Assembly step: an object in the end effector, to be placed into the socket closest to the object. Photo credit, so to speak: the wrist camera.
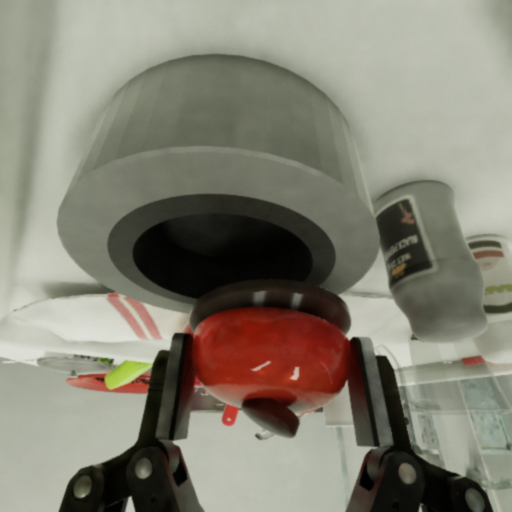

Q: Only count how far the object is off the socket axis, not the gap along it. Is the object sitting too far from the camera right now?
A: Yes

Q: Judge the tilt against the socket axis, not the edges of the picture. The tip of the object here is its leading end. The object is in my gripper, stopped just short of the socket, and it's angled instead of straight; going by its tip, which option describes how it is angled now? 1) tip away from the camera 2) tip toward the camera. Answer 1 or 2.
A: 1

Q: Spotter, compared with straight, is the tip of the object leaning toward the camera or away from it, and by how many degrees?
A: Away from the camera, 6°

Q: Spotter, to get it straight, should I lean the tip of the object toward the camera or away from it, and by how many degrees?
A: Toward the camera, 6°

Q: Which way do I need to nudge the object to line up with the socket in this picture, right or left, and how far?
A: Left, 20 mm

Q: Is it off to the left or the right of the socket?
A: right

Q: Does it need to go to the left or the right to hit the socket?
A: left
